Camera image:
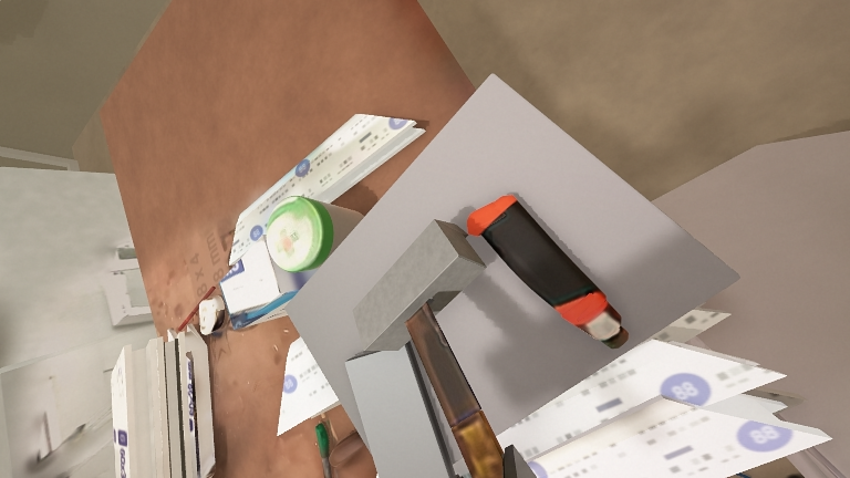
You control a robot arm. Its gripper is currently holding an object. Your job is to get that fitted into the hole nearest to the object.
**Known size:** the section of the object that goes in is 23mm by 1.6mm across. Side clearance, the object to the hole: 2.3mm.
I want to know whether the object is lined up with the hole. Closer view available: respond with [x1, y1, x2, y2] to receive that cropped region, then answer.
[330, 250, 540, 460]
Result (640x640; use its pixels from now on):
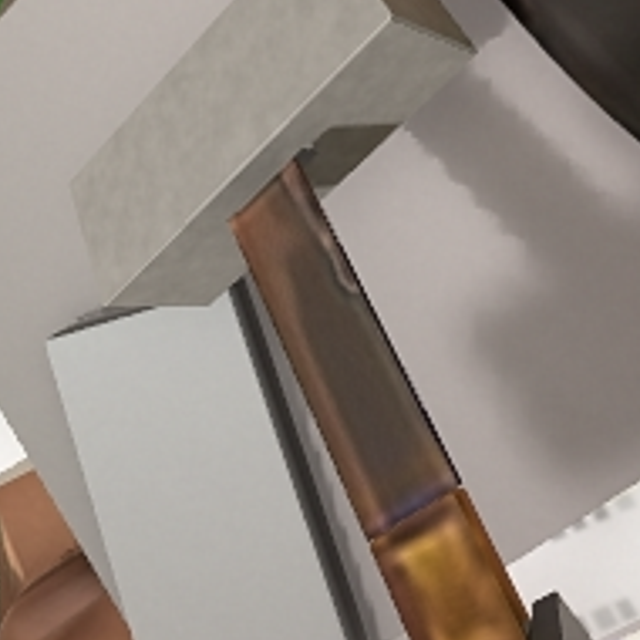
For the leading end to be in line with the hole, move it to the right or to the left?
Right
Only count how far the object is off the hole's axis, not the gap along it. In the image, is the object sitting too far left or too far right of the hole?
Left
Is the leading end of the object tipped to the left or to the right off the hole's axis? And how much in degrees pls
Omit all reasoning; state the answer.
0.7 deg left
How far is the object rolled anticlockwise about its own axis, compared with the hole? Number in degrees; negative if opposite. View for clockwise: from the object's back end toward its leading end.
5.1
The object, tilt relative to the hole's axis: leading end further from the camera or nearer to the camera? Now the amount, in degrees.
5.7 deg nearer
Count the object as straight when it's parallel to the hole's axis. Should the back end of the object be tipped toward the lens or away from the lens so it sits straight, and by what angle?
Toward the lens, 5.7°
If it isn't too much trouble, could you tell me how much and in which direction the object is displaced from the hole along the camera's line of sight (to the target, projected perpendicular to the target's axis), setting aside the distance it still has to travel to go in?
14 mm toward the camera
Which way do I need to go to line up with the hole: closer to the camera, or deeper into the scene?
Deeper into the scene.
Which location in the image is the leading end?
(261, 190)
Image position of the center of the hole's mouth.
(272, 187)
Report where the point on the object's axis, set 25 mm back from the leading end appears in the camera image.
(314, 302)
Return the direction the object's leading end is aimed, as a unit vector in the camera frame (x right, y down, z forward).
[-0.42, -0.71, 0.57]
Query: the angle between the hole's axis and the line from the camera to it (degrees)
62.2
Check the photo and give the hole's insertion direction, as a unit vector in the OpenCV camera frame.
[-0.40, -0.65, 0.65]
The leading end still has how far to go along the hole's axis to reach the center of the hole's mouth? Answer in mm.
7 mm
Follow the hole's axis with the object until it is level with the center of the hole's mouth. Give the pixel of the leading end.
(249, 163)
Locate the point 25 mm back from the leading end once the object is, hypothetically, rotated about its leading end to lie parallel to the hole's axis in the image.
(311, 299)
